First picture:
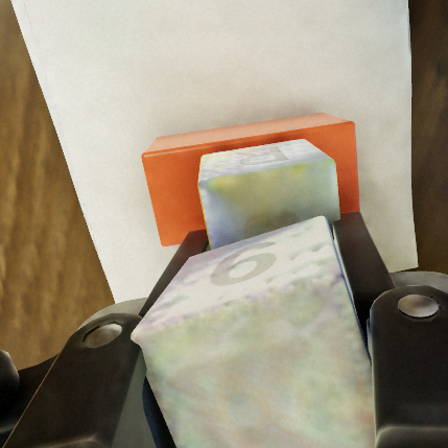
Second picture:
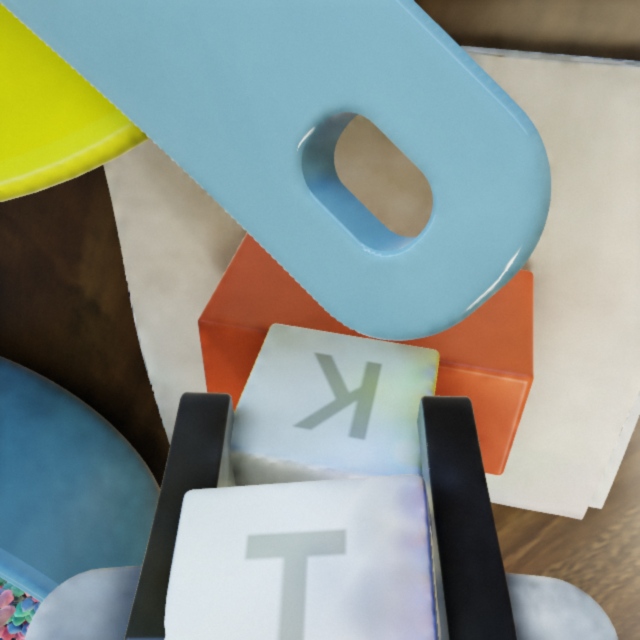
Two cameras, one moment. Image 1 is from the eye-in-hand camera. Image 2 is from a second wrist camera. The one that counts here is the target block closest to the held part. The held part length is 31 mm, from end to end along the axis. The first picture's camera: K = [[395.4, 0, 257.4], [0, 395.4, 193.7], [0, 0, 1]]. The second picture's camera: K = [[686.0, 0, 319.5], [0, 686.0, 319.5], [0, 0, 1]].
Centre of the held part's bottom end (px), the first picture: (277, 300)
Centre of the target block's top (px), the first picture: (276, 234)
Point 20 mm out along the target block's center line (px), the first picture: (296, 279)
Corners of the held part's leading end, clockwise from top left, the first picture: (186, 254), (325, 213), (367, 345), (234, 378)
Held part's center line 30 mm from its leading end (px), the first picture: (267, 403)
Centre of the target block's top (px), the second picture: (316, 524)
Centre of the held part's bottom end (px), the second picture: (322, 532)
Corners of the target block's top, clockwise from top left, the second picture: (216, 447), (422, 487), (403, 592), (232, 553)
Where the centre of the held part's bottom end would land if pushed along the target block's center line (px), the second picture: (334, 485)
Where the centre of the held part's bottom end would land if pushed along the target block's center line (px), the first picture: (271, 282)
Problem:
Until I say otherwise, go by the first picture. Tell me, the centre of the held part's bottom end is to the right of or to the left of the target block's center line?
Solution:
Left
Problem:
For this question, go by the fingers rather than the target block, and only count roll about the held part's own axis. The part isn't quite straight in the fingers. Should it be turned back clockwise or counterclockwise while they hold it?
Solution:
It should be turned back clockwise, 10 degrees.
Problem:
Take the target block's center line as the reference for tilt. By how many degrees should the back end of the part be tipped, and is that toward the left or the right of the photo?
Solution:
10°, toward the right.
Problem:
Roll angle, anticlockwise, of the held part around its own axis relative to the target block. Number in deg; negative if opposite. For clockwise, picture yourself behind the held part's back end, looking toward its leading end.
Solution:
11
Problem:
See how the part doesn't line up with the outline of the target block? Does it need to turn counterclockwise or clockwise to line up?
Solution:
clockwise
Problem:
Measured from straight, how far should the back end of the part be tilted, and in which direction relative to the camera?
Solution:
9°, away from the camera
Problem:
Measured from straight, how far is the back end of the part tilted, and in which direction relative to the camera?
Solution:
9°, toward the camera
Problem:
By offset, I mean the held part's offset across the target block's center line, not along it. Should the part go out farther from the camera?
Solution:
No
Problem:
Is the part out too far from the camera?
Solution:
Yes
